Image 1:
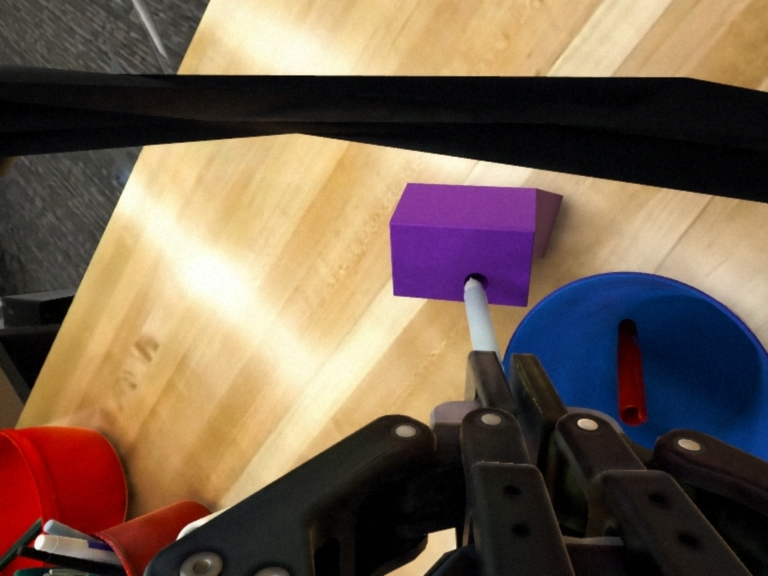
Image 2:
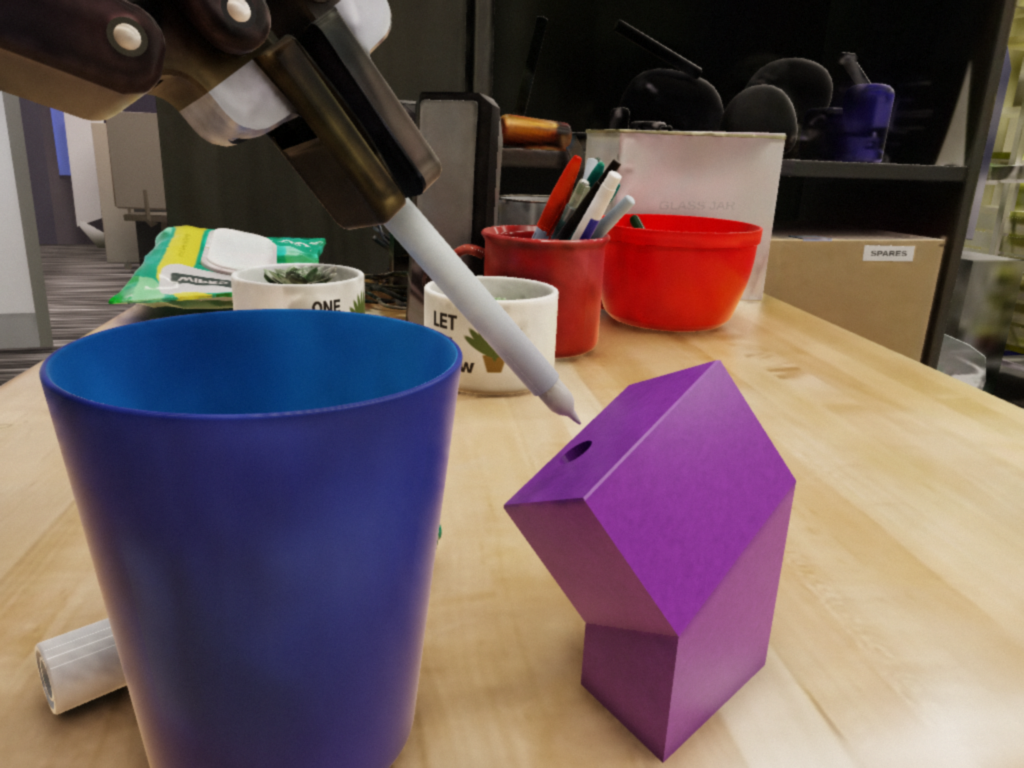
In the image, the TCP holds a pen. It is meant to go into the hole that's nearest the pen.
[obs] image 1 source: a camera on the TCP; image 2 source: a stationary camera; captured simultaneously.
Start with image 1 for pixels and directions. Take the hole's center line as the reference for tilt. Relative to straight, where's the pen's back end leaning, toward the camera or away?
It's leaning toward the camera.

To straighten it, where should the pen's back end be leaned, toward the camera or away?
It should be leaned away from the camera.

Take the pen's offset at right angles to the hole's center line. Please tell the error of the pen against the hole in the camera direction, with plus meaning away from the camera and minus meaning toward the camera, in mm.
-6.6 mm

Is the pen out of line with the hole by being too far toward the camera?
Yes

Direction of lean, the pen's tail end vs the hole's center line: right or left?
right

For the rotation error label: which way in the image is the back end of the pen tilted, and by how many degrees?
Right, 10°

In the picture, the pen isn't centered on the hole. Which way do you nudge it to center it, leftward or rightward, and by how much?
Rightward, 2.3 mm

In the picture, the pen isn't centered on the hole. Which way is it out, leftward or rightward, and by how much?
Leftward, 2.3 mm
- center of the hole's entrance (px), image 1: (476, 283)
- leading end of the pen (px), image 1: (471, 278)
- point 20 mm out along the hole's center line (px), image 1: (471, 312)
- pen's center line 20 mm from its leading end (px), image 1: (476, 303)
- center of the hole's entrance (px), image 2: (575, 452)
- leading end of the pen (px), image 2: (580, 423)
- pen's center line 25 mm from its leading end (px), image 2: (517, 352)
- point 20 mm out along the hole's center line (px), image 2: (532, 389)
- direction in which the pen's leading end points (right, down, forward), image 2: [0.63, 0.71, 0.33]
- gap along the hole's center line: 6.9 mm
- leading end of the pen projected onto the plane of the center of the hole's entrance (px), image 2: (594, 445)
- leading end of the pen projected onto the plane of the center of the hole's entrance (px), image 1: (472, 269)

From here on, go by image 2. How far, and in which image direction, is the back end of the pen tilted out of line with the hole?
6° to the left

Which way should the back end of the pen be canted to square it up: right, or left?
It should be canted right.

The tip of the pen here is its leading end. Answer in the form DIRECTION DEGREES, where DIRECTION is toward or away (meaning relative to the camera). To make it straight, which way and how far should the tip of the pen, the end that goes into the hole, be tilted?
toward 10
